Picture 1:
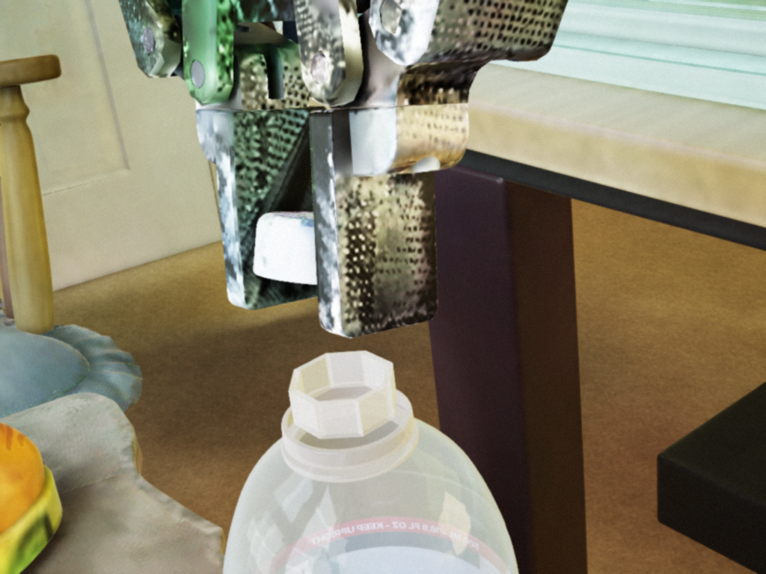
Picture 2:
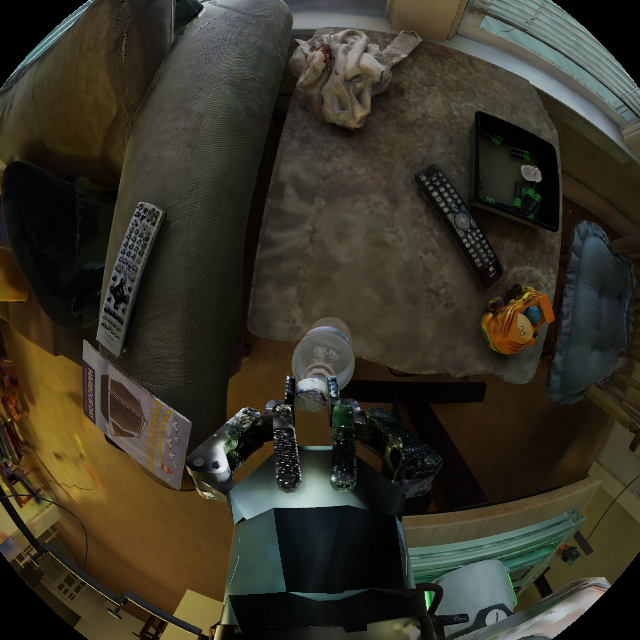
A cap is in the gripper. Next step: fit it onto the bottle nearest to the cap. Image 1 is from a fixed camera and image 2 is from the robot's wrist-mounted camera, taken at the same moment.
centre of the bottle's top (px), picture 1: (341, 376)
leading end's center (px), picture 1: (326, 276)
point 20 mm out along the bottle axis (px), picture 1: (328, 285)
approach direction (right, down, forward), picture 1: [0.11, 0.90, 0.43]
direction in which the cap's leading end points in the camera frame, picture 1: [-0.07, 0.99, 0.13]
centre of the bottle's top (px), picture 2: (318, 382)
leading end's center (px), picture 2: (311, 391)
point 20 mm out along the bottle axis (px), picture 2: (315, 391)
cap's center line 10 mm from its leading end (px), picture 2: (311, 400)
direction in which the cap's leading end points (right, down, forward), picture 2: [-0.04, -0.47, 0.88]
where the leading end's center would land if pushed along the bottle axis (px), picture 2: (314, 380)
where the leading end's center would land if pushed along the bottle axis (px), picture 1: (341, 385)

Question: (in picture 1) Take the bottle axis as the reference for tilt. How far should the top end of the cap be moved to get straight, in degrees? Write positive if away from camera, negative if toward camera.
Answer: -17°

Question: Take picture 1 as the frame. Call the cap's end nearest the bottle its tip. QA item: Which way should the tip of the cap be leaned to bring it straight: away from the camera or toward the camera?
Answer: The tip should be leaned 17° away from the camera.

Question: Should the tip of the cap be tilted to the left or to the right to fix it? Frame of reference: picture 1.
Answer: The tip should be tilted to the right.

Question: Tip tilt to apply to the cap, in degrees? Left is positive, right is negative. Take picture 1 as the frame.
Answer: -12°

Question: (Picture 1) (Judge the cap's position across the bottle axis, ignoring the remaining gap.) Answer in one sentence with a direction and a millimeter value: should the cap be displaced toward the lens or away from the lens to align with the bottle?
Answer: It should be displaced 3.4 mm away from the lens.

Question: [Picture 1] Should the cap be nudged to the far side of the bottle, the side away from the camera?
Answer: Yes

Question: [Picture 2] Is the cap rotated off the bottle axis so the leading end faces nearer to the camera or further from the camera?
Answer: nearer

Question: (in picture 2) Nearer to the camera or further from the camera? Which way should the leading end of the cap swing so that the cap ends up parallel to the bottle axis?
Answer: further

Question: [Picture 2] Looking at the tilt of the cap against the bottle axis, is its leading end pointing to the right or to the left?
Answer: left

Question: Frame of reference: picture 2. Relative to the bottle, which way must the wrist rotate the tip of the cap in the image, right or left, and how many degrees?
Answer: Right, 12 degrees

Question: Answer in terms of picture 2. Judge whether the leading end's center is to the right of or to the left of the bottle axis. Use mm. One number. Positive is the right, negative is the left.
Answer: -3.1

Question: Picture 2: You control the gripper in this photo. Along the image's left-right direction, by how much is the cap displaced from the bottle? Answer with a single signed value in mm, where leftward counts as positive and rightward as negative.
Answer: +3.1 mm
